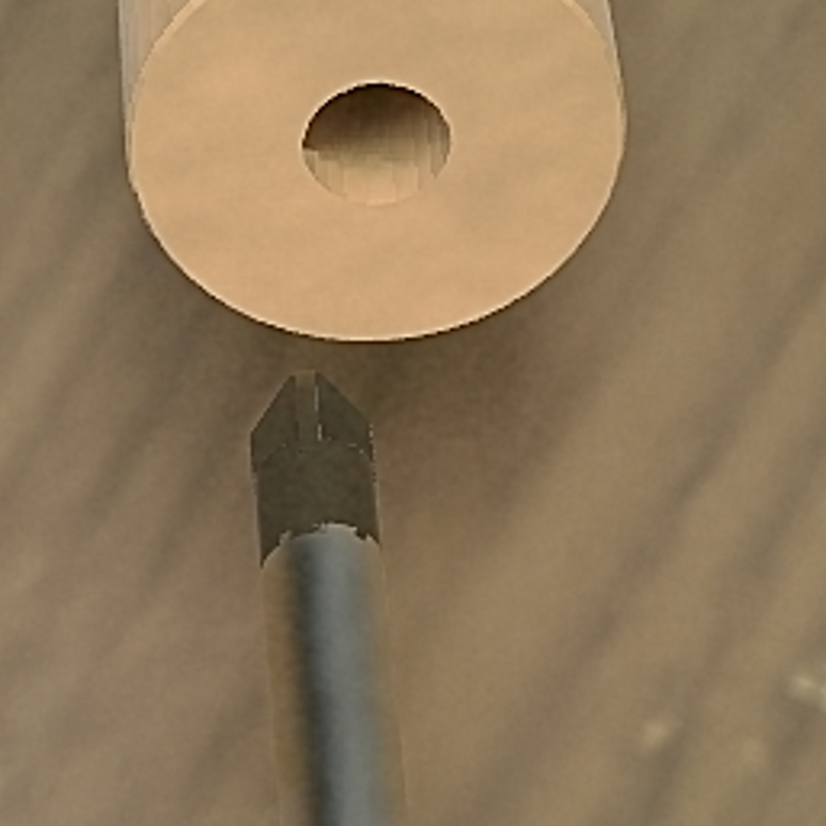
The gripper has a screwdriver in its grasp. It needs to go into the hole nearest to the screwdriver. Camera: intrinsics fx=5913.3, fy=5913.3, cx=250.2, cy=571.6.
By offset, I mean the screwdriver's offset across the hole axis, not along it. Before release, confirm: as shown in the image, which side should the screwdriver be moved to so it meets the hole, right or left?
Right
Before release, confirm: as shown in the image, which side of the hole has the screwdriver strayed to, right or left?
Left
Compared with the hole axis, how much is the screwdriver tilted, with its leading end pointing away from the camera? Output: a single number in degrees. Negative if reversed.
-10.1
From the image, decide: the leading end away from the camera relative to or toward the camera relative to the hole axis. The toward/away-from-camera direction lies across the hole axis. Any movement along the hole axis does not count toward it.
Away
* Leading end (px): [306, 381]
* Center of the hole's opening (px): [376, 144]
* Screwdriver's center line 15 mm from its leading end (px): [324, 589]
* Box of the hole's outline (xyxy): [303, 83, 450, 203]
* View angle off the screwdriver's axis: 47.7 deg
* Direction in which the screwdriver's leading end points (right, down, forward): [-0.06, -0.76, 0.65]
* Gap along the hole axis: 10.0 mm
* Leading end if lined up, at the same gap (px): [388, 251]
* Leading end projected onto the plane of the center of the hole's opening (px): [296, 273]
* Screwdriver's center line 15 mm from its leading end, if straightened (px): [320, 554]
